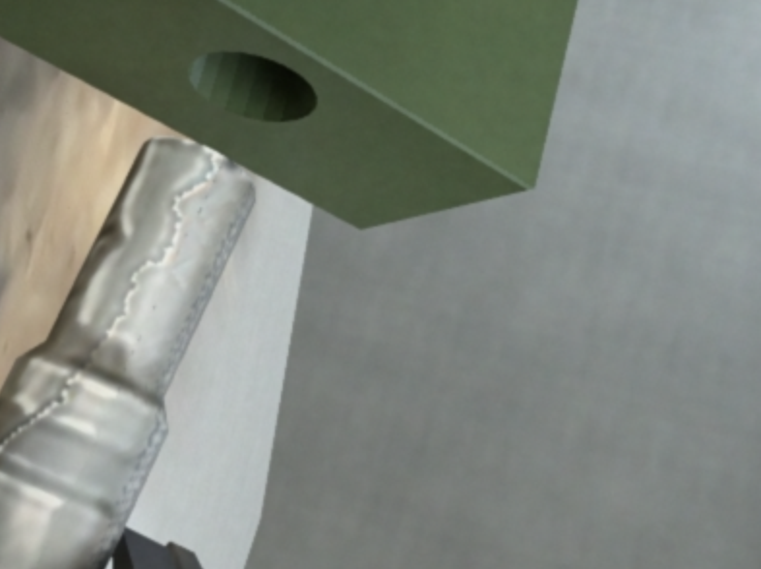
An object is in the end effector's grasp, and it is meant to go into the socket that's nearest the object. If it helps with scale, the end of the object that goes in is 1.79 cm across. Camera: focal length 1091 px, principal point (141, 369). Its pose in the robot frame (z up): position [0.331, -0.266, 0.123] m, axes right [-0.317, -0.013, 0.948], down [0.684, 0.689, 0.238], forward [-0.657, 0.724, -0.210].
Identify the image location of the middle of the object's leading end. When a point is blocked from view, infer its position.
(200, 169)
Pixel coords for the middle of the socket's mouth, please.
(252, 88)
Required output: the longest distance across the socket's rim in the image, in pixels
132 px
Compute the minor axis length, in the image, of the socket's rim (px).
62 px
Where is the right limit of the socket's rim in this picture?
(316, 107)
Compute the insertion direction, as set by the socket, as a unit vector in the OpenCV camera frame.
[0.28, -0.94, 0.20]
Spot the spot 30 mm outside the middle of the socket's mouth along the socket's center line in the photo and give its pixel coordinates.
(196, 279)
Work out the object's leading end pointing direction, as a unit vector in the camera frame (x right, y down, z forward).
[0.42, -0.89, 0.18]
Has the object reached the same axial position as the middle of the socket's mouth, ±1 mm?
No
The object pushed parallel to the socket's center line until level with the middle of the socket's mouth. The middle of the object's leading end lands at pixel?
(227, 79)
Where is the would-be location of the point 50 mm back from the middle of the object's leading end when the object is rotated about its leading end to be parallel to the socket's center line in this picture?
(98, 509)
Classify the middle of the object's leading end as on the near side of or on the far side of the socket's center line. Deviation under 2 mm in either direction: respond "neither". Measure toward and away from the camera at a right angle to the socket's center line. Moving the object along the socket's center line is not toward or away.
neither
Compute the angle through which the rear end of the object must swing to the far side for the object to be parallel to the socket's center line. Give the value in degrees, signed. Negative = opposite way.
-1
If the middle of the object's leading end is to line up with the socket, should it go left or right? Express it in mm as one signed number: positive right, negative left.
4
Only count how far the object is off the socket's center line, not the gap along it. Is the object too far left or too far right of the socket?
left
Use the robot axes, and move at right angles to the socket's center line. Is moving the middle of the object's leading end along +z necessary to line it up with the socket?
Yes
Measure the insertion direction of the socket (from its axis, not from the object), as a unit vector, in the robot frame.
[-0.86, -0.51, 0.00]
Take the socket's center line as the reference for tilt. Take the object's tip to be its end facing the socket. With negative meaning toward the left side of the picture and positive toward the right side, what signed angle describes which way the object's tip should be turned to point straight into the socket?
-8°
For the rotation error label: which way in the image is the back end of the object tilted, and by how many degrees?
Left, 8°
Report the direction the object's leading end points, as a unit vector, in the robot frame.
[-0.86, -0.49, 0.15]
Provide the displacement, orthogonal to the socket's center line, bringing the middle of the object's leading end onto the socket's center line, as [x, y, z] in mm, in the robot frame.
[-0.6, 1.0, 3.6]
